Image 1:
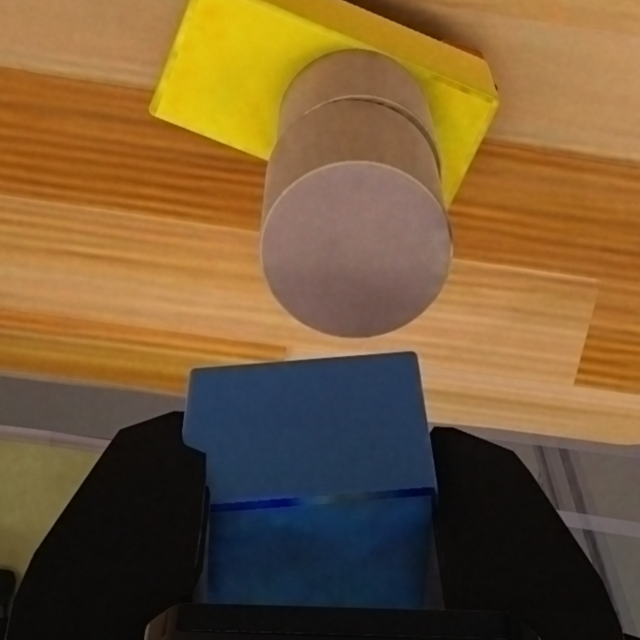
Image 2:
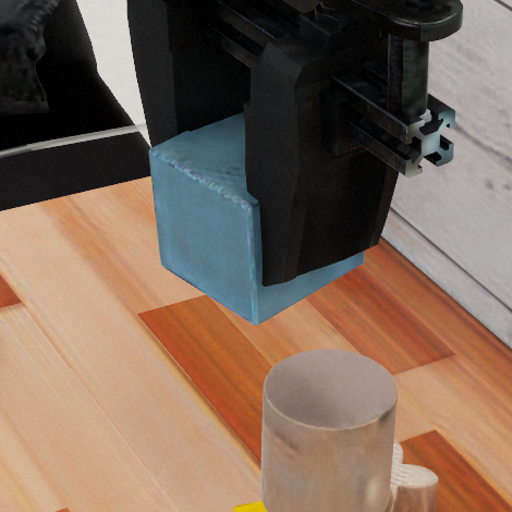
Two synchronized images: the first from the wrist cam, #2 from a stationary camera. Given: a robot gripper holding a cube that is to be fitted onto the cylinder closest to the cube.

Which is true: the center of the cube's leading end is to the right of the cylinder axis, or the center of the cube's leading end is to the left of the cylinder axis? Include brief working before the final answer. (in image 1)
Leading end at [312, 452], cylinder at [356, 253]
Gap along the axis ≈ 33.2 mm
Pushed straight on, it lands at [313, 339]
Its miss has a component of 45.1 px to the left
Scale that way ≈ 6.6 px/mm
Offset = 45.1 / 6.6 = 6.8 mm
=> left
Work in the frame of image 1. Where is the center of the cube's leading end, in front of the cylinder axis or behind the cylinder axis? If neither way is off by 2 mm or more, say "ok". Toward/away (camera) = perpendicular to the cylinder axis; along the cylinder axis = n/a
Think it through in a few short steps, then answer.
Image 1: leading end at [312, 452], cylinder at [356, 253]
Image 2: leading end at [262, 265], cylinder at [330, 386]
Let g be the gap along the axis, d the offset away from image 1's camera, and s the offset to the right in image 1
s ≈ -6.8 mm
In image 1 it looks 25.9 mm out along the axis: 0.4 g + 0.92 d + 0.04 s = 25.9
In image 2 it looks 23.8 mm out along the axis: 0.8 g - 0.41 d - 0.44 s = 23.8
Solving: g = 33.2 mm, d = 14.0 mm
=> behind
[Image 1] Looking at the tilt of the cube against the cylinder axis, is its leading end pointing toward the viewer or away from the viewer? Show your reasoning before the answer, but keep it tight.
If it were straight, the cube would be seen about 32° from end-on
It's seen about 36° from end-on
Its back end leans 36 - 32 = 4° away from the viewer, so its leading end points toward the viewer
=> toward
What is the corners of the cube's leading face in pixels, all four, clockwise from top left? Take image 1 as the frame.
[188, 364], [417, 347], [427, 533], [216, 549]
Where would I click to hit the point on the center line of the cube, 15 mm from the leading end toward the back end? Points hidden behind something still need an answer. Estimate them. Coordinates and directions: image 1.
[313, 525]
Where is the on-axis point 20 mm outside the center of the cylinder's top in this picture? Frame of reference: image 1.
[360, 311]
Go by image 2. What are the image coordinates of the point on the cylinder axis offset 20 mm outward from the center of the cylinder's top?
[334, 310]
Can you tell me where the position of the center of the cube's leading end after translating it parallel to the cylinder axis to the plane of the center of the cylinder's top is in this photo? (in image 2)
[259, 396]
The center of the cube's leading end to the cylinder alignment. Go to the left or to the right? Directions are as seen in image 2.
right
